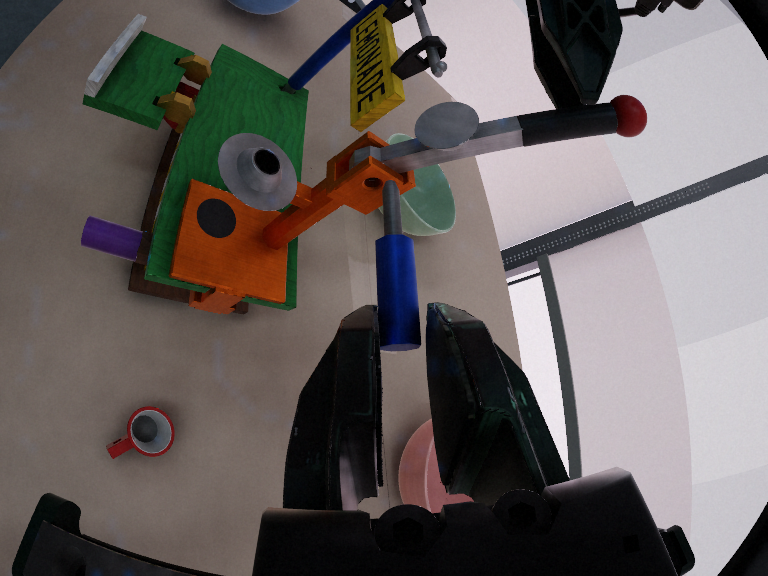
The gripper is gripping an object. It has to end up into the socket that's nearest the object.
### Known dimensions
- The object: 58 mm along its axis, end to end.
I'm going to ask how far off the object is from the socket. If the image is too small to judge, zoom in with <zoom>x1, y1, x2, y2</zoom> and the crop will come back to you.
<zoom>300, 130, 460, 290</zoom>
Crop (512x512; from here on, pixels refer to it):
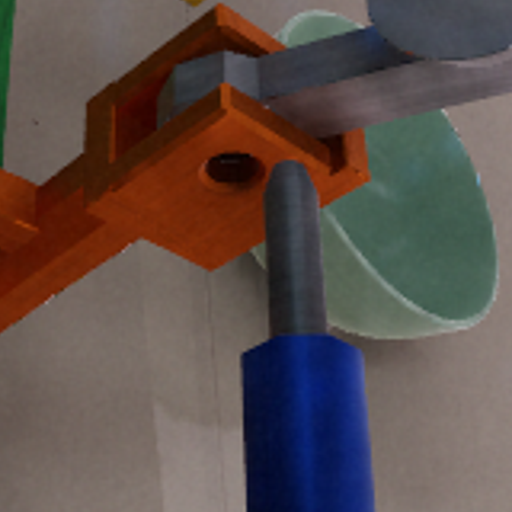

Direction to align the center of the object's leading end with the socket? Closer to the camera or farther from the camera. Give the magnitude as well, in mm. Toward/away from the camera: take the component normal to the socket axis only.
Farther, 9 mm

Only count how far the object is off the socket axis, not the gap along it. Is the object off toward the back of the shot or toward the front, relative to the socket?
Toward the front

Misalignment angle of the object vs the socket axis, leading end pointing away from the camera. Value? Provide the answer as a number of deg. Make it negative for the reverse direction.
0

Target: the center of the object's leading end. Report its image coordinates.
(288, 168)

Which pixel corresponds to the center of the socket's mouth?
(232, 171)

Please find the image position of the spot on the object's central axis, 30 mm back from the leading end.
(303, 412)

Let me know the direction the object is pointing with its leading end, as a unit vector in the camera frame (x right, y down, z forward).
[-0.04, -0.94, 0.34]

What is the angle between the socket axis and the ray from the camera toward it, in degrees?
53 deg

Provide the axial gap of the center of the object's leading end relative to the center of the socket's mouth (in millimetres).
7 mm

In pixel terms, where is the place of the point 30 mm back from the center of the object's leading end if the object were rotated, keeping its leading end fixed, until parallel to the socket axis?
(308, 412)

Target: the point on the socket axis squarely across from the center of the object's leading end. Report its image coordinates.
(235, 217)

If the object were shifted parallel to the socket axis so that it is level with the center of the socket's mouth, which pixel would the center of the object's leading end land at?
(284, 121)
